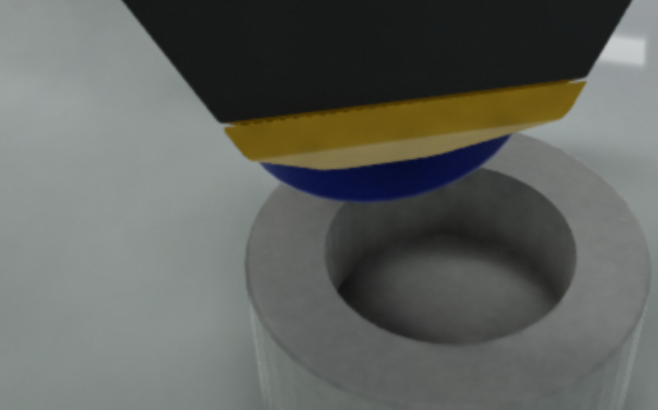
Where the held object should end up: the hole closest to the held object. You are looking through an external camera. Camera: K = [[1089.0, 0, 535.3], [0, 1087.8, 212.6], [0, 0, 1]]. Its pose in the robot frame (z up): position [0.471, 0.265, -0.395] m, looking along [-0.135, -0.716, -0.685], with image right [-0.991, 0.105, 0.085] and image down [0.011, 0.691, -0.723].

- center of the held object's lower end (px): (387, 106)
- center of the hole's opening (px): (451, 246)
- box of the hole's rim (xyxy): [324, 164, 576, 344]
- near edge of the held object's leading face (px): (383, 209)
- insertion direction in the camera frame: [-0.09, 0.72, 0.69]
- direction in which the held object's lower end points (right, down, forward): [0.06, 0.68, 0.73]
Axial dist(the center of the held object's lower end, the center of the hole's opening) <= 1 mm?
no
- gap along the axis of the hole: 33 mm
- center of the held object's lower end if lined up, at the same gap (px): (458, 99)
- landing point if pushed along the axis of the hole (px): (388, 255)
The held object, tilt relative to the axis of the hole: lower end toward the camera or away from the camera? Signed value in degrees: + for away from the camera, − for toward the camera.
3
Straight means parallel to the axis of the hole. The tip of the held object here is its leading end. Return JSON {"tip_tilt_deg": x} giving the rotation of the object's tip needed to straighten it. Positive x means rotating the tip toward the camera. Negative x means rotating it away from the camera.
{"tip_tilt_deg": 3}
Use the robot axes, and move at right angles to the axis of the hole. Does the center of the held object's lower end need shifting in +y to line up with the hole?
no
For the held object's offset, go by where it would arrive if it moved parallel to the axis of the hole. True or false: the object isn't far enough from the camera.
True
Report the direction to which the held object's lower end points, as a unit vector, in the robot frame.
[-0.15, -0.05, -0.99]
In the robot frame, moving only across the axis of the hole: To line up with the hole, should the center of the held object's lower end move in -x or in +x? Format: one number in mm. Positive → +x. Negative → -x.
-11
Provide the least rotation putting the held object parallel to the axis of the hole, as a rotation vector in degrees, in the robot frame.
[3, -9, 0]
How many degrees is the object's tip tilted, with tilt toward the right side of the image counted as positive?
8°
